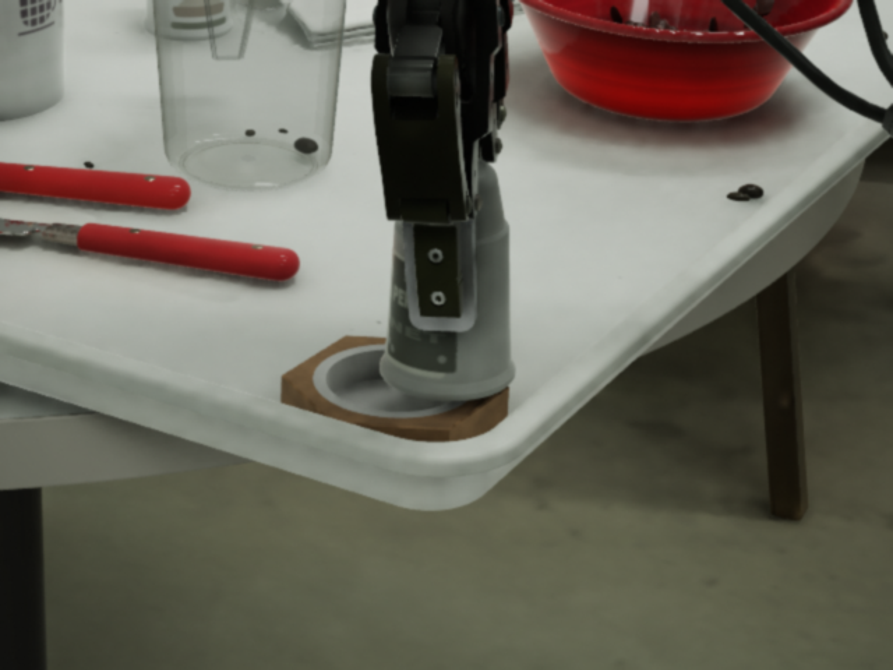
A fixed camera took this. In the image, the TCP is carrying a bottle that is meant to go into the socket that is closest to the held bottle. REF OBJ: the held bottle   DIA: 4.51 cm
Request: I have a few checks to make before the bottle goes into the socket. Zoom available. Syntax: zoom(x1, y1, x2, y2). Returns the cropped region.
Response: zoom(290, 220, 710, 640)
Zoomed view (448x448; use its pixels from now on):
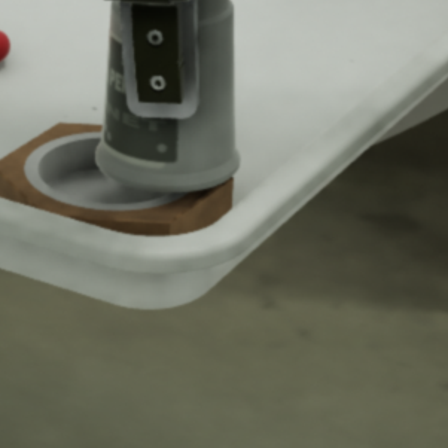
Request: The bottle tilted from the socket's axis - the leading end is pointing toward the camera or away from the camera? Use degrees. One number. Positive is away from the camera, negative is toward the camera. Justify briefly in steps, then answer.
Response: Leading end at [167, 161]
10 mm back along its center line: [168, 132]
If it were straight, that would be at [169, 132]
The difference has a component of 0.3 px away from the camera
At about 1.4 px/mm, that's 0.3 / 1.4 = 0.2 mm
Its back end leans asin(0.2 / 10) = 1° that way, so its leading end points toward the camera
Final answer: -1
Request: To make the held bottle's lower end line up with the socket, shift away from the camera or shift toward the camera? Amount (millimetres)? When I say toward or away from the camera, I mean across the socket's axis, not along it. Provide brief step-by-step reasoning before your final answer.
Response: Leading end at [167, 161], socket at [112, 169]
Gap along the axis ≈ 3.0 mm
Pushed straight in, it lands at [167, 170]
Its miss has a component of 2.0 px away from the camera
Scale that way ≈ 1.44 px/mm
Offset = 2.0 / 1.44 = 1.4 mm
Final answer: toward, 1.4 mm
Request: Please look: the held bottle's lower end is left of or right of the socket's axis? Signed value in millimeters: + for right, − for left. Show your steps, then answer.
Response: Leading end at [167, 161], socket at [112, 169]
Gap along the axis ≈ 3.0 mm
Pushed straight in, it lands at [167, 170]
Its miss has a component of 55.2 px right
Scale that way ≈ 3.22 px/mm
Offset = 55.2 / 3.22 = 17.1 mm
Final answer: 17.1
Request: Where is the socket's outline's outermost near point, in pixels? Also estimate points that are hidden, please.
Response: [109, 203]
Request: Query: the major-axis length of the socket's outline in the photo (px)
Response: 148 px
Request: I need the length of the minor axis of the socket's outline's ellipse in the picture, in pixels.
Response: 66 px
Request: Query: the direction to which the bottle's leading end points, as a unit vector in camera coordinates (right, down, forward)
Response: [-0.03, 0.91, 0.41]
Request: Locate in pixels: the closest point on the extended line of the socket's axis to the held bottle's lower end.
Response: [112, 161]
